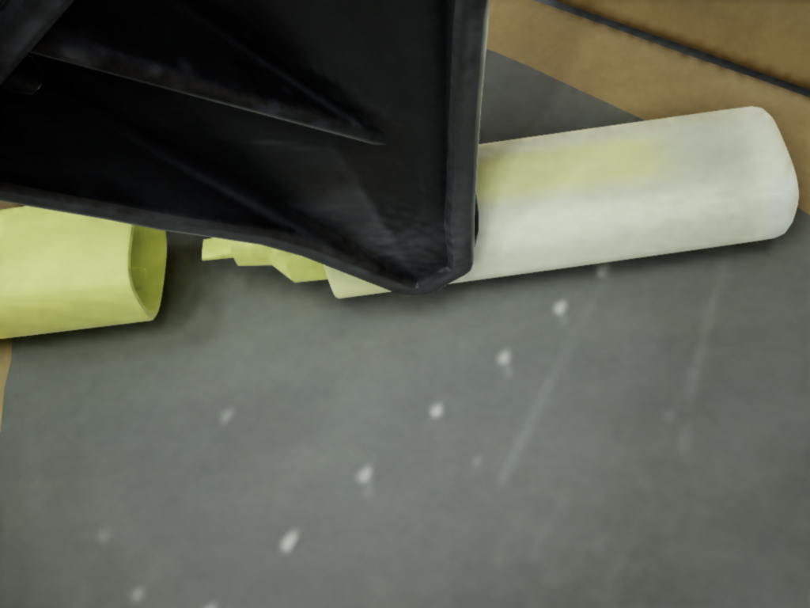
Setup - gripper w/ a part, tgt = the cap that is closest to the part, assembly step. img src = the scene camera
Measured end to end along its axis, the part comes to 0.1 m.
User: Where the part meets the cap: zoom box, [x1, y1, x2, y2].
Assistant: [90, 180, 310, 400]
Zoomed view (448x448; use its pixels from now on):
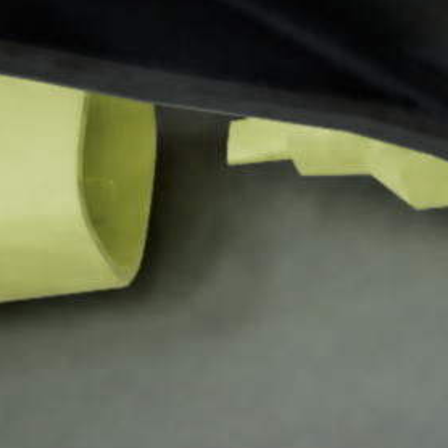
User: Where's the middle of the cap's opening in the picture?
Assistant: [119, 150]
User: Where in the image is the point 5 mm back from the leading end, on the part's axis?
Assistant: [286, 135]
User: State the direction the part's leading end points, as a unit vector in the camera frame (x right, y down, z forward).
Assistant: [-0.99, 0.13, 0.10]
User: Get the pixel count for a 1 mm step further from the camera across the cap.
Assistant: 4.0
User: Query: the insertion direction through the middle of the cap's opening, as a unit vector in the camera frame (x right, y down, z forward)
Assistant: [-0.99, 0.13, 0.08]
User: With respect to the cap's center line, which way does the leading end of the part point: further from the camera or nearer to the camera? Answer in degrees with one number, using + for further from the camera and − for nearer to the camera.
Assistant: 1.2
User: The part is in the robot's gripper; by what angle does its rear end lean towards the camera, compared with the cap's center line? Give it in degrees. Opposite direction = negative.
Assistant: 1.2
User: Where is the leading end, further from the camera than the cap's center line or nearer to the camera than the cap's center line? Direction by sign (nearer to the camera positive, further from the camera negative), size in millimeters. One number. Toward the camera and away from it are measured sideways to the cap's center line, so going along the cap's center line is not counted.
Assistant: -1.6
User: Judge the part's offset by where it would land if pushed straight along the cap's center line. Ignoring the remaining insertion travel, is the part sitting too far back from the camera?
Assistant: Yes.
